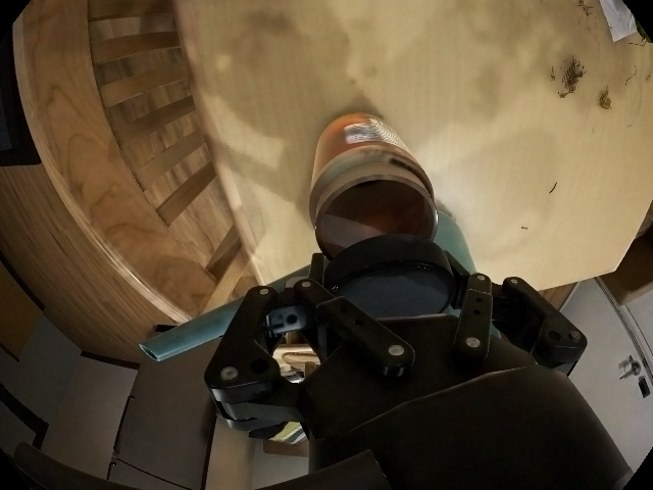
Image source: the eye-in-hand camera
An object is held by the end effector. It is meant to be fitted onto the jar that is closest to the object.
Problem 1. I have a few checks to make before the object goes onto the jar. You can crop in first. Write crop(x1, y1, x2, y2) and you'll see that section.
crop(240, 90, 530, 380)
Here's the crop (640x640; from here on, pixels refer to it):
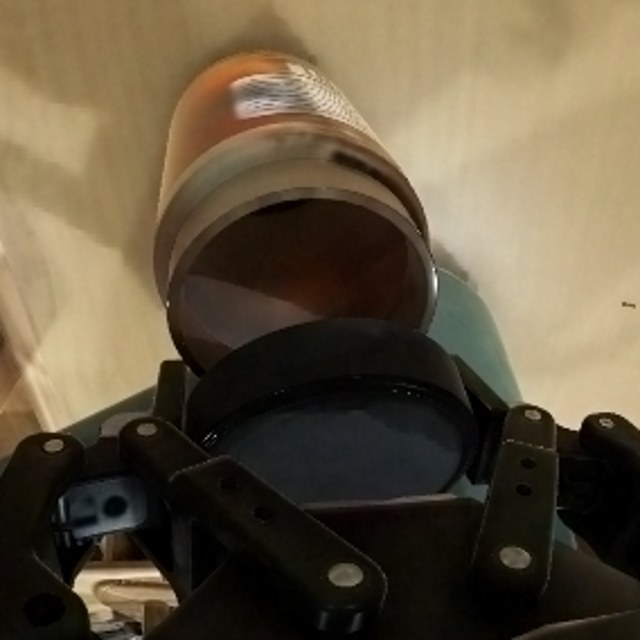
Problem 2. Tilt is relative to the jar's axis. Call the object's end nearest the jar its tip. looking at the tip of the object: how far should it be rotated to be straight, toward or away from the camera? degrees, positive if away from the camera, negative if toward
+5°
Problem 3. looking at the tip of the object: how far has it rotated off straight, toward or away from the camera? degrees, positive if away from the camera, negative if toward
-5°
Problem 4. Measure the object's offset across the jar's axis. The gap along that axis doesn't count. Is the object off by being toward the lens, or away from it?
Away from the lens, 29.8 mm.
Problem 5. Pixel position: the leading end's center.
(324, 422)
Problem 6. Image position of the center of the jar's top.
(305, 313)
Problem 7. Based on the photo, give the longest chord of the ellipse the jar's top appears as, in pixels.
276
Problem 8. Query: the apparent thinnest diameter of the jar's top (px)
221
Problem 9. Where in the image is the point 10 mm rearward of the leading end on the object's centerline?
(330, 453)
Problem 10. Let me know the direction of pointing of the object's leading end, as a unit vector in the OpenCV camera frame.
[0.00, -0.70, 0.71]
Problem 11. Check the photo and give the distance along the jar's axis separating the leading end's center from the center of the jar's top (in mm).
8.3
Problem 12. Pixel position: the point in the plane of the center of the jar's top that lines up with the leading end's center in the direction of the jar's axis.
(320, 399)
